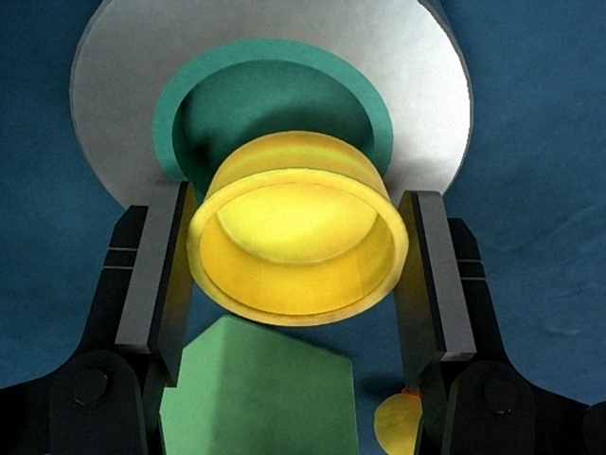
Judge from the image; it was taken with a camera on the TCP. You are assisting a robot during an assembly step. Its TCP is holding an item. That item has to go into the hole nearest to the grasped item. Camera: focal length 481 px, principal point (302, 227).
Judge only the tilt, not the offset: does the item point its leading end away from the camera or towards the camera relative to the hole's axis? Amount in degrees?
5 degrees away
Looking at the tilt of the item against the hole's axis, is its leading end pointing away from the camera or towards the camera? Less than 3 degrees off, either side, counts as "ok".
away
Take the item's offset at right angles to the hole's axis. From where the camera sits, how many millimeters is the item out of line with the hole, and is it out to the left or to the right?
6.1 mm, to the right
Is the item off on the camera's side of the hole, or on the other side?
the other side
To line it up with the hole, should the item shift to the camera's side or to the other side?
the camera's side
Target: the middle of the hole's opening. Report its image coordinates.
(273, 152)
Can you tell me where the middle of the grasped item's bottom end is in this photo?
(297, 203)
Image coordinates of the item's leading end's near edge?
(302, 128)
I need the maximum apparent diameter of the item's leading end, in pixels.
175
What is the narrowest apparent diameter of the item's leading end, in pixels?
134
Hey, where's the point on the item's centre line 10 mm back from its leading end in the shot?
(297, 232)
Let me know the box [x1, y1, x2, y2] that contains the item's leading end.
[209, 128, 384, 262]
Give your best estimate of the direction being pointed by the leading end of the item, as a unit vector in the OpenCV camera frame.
[-0.01, -0.68, 0.73]
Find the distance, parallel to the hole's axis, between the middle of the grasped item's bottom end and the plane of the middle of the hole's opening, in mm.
5.4 mm
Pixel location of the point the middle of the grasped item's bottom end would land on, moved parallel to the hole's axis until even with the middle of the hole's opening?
(297, 188)
